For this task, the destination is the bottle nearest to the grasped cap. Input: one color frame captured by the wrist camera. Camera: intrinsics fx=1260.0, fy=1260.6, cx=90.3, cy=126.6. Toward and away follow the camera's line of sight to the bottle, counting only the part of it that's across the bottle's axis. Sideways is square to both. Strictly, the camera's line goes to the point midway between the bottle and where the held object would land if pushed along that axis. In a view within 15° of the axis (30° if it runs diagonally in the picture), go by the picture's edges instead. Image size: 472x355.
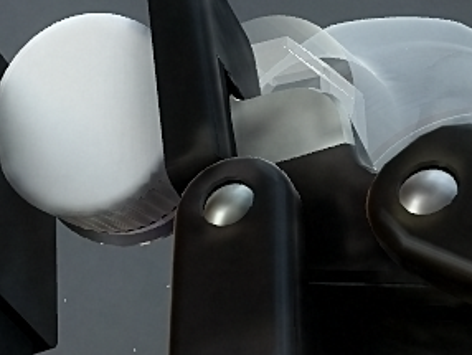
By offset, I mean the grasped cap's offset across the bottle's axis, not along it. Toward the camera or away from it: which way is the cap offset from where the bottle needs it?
Away
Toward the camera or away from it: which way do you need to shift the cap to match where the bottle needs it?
Toward
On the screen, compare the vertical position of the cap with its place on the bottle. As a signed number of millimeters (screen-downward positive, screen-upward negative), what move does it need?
-13.4 mm
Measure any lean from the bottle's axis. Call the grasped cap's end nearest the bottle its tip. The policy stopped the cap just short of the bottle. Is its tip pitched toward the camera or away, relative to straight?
Its tip is pitched away from the camera.
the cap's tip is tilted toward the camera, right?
no
